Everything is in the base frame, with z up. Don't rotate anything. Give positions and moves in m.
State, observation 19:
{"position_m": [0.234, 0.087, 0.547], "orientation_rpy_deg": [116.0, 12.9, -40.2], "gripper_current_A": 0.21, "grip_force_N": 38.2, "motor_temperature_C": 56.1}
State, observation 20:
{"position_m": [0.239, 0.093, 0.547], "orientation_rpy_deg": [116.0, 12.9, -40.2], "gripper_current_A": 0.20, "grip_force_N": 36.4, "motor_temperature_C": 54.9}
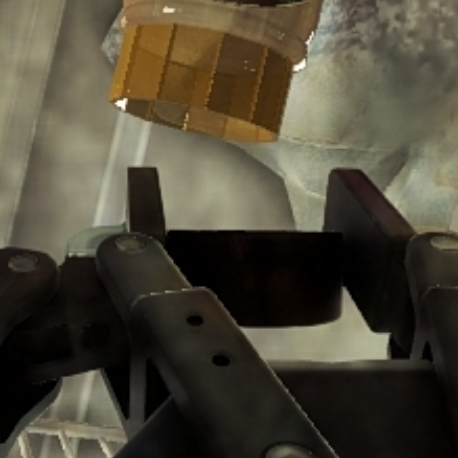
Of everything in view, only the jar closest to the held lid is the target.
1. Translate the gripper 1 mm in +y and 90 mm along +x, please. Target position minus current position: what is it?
[0.090, 0.001, 0.000]
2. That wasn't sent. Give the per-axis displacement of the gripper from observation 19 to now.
[0.005, 0.006, 0.000]
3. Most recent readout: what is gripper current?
0.20 A
